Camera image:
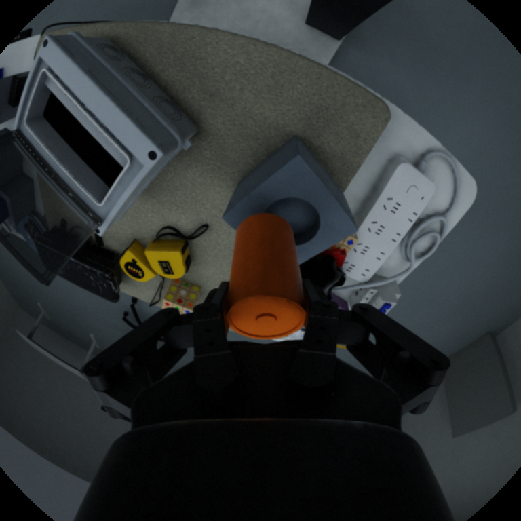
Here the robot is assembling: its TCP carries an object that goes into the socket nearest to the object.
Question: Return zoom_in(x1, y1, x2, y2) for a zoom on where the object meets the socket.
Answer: zoom_in(160, 140, 380, 360)
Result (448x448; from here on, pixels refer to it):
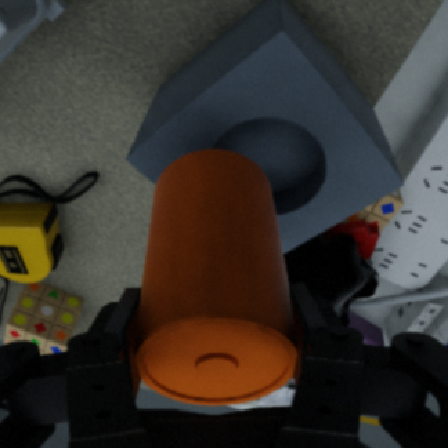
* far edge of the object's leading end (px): (211, 242)
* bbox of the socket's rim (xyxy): [208, 118, 326, 215]
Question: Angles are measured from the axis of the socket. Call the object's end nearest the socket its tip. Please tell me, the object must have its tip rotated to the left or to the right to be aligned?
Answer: To the right.
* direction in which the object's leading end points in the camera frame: [0.00, -0.68, 0.73]
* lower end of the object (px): (213, 198)
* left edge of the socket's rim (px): (208, 165)
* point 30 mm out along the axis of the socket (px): (267, 212)
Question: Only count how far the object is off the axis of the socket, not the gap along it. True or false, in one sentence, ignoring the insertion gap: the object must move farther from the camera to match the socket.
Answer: False, it must not move farther from the camera.
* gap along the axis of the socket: 21.6 mm
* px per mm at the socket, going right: 2.2
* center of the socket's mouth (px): (267, 170)
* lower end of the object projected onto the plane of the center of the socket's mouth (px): (217, 169)
